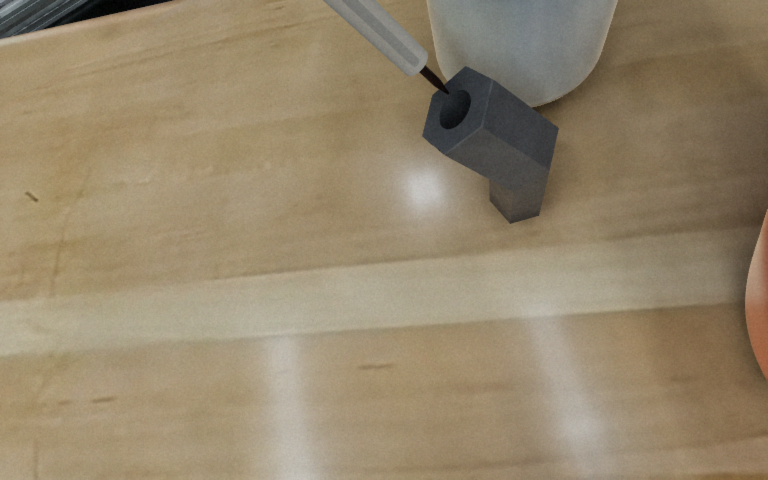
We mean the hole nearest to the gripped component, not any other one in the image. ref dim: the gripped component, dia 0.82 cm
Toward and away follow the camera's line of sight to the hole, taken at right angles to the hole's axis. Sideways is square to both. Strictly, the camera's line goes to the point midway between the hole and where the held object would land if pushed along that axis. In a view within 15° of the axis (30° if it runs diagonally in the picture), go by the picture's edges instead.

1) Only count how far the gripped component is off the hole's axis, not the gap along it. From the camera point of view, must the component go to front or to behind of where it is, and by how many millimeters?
To front, 2.6 mm

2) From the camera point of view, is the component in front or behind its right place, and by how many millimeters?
Behind, 2.6 mm

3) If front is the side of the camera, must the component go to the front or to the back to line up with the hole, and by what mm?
To the front, 2.6 mm.

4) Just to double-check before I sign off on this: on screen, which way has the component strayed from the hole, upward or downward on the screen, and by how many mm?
Upward, 2.9 mm

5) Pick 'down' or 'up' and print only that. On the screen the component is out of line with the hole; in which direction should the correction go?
down

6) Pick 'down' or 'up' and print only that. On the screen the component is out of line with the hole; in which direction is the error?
up

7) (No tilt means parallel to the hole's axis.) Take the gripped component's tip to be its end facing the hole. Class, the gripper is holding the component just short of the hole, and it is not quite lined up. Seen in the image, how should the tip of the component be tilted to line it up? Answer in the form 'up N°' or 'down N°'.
up 7°

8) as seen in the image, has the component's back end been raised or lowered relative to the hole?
it's been raised.

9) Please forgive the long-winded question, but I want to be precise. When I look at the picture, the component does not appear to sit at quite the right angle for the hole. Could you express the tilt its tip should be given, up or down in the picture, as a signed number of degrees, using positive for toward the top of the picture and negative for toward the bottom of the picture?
+7°

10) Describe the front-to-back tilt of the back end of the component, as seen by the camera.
Leaning toward the camera

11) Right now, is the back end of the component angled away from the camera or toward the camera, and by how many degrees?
Toward the camera, 5 degrees
